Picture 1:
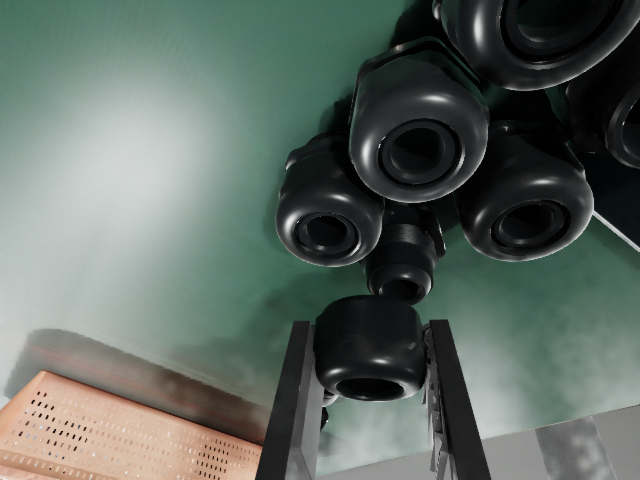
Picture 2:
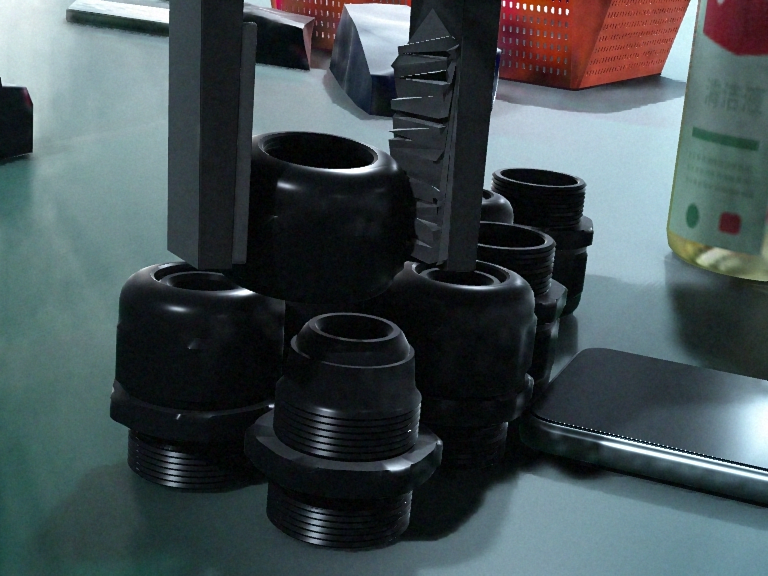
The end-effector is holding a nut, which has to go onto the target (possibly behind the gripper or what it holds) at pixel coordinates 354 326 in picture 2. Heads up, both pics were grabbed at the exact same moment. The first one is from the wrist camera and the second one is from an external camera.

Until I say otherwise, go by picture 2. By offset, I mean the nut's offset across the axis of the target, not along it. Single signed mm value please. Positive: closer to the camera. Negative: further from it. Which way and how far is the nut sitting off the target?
4

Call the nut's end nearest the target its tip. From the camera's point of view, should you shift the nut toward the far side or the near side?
The far side

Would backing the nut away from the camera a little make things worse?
No

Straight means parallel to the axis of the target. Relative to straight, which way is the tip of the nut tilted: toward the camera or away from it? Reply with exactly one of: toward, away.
away

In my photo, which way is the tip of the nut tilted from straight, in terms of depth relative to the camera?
Away from the camera

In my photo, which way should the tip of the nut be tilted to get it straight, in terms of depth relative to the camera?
Toward the camera

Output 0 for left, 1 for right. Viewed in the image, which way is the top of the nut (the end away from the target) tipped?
1

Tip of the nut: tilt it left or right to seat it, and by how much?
Right by 2°

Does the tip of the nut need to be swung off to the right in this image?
Yes.

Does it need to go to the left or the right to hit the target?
right
